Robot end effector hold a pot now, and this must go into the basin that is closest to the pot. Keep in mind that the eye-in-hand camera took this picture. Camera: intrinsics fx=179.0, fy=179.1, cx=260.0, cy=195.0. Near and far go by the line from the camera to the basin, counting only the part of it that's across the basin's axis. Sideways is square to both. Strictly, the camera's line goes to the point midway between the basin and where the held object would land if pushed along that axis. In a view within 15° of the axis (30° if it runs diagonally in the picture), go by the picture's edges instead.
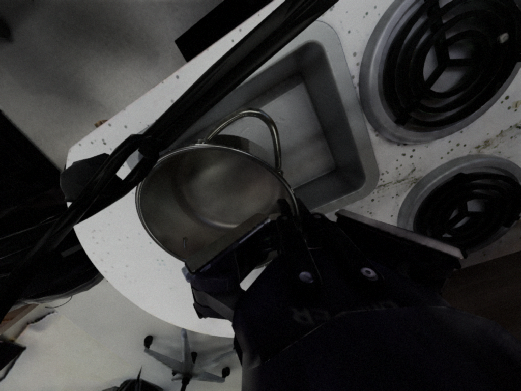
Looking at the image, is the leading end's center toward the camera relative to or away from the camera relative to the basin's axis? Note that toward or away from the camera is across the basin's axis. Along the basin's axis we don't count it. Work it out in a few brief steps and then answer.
Leading end at x=231, y=186, basin at x=252, y=170
Gap along the axis ≈ 16.2 mm
Pushed straight in, it lands at x=234, y=182
Its miss has a component of 18.1 px away from the camera
Scale that way ≈ 0.81 px/mm
Offset = 18.1 / 0.81 = 22.3 mm
=> away
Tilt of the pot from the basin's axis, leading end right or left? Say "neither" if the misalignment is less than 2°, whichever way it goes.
left
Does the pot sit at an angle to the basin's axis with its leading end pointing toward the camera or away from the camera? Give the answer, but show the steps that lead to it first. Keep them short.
If it were straight, the pot would be seen about 23° from end-on
It's seen about 31° from end-on
Its rear end leans 31 - 23 = 8° away from the camera, so its leading end points toward the camera
=> toward
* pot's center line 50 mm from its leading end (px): x=222, y=215
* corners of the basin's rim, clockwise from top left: x=131, y=154, x=320, y=32, x=369, y=185, x=210, y=254
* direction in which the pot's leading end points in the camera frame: [0.02, -0.54, 0.84]
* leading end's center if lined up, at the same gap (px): x=251, y=174
